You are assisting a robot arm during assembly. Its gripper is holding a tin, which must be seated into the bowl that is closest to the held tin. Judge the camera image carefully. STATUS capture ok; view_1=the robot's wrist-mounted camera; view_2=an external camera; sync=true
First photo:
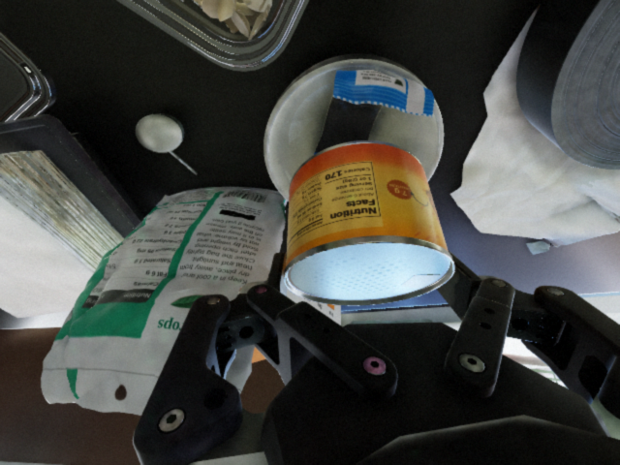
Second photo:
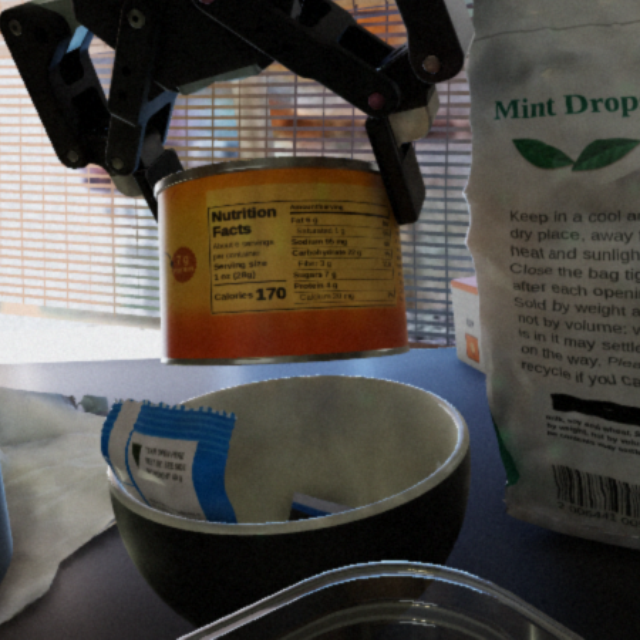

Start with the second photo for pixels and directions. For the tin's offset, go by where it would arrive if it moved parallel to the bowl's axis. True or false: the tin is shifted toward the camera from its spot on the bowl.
False
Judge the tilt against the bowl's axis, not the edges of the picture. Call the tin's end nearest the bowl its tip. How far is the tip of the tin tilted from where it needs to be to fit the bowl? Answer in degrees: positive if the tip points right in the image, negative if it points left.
-4°
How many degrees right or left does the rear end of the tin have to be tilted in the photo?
4° left.
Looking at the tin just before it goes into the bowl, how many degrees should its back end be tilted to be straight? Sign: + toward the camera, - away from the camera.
+13°
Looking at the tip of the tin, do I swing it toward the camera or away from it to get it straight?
Away
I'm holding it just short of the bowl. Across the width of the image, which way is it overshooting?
To the right.
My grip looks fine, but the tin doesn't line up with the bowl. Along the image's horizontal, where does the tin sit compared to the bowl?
To the right of it.
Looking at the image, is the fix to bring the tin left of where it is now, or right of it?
The fix is to bring it left.
